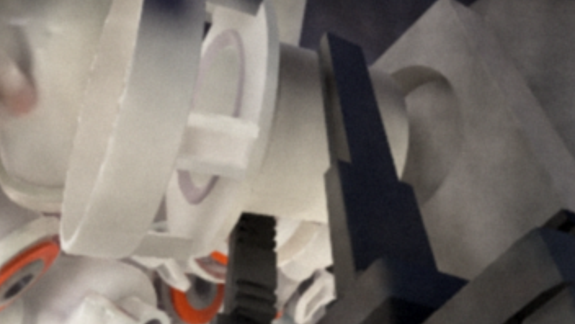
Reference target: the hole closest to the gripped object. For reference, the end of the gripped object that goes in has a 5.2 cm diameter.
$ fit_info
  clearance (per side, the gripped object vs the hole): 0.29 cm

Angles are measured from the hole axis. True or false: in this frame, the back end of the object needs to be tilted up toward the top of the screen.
True
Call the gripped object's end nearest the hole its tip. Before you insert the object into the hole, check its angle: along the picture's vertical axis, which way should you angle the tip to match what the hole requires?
Down
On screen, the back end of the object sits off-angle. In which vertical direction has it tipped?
Down
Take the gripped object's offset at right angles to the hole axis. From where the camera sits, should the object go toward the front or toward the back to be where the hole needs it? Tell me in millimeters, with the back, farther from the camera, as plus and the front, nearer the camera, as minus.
+11.2 mm
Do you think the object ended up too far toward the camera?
Yes
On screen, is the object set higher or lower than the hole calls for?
lower
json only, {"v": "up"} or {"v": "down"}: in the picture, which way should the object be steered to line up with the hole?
{"v": "up"}
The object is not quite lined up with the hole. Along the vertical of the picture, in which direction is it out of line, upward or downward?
Downward
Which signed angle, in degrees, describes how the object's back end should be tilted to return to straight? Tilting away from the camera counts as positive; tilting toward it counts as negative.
-7°
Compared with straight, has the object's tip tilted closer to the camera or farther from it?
Closer to the camera.
